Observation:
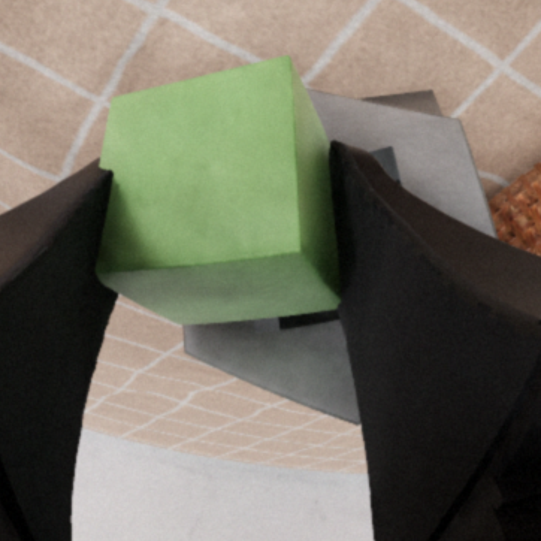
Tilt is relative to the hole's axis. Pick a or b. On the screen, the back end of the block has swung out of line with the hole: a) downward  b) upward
b
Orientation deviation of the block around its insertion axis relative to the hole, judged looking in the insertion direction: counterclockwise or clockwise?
clockwise
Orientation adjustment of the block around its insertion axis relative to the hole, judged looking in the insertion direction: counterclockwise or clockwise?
counterclockwise
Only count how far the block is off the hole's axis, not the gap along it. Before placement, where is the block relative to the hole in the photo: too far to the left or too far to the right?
It's too far to the left.
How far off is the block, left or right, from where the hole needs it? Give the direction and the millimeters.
12.2 mm left
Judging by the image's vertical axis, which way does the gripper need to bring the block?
Up
